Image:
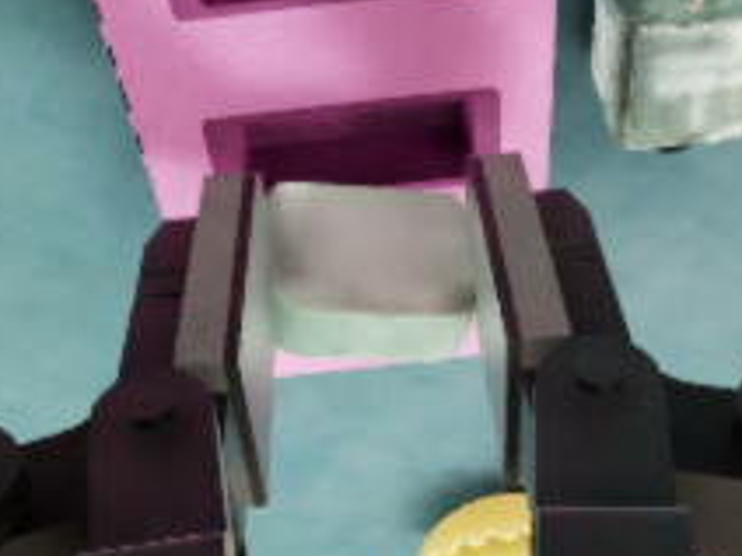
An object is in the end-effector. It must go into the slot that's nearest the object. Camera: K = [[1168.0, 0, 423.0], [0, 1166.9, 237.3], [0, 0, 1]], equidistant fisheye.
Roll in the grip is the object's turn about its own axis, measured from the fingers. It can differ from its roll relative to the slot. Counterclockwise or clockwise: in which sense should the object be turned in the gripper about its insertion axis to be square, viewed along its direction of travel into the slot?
Counterclockwise
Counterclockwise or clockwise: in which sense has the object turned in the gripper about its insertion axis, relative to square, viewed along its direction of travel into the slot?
Clockwise
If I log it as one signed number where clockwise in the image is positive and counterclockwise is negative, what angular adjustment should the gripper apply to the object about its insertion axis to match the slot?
-14°
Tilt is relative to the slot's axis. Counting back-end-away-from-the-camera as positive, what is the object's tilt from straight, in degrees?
-2 degrees
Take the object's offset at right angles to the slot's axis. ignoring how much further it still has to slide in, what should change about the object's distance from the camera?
make it closer
